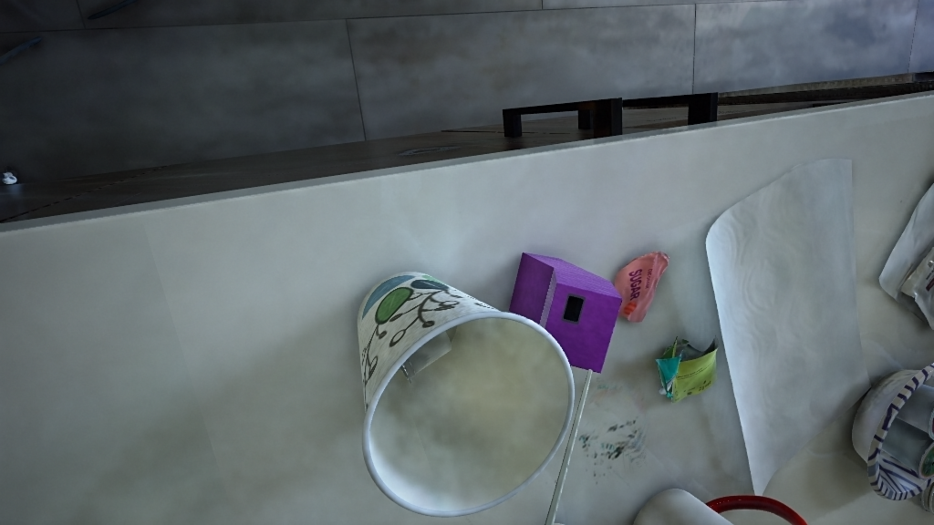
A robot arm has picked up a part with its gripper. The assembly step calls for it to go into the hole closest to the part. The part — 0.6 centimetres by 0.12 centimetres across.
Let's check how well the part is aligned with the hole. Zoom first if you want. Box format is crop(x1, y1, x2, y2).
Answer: crop(490, 270, 660, 440)
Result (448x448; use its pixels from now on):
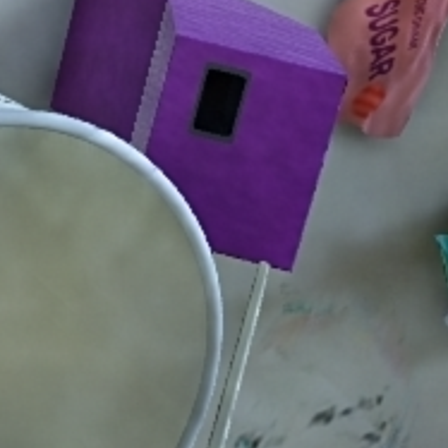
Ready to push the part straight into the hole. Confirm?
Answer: No. Tilt the part's back end 10° right and 5° to the far side, pivoting on its leading end. Twist it 4° clockwise, as seen from its back end. Then slide it straight in.
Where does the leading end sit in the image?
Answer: [261, 279]
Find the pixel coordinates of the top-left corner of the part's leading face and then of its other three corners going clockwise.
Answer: [260, 256], [270, 259], [261, 301], [251, 299]
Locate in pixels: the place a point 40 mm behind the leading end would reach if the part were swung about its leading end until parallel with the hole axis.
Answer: [305, 445]
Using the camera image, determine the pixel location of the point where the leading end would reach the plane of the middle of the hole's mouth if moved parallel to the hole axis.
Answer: [215, 110]
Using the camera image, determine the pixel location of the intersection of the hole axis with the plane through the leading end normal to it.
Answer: [266, 268]
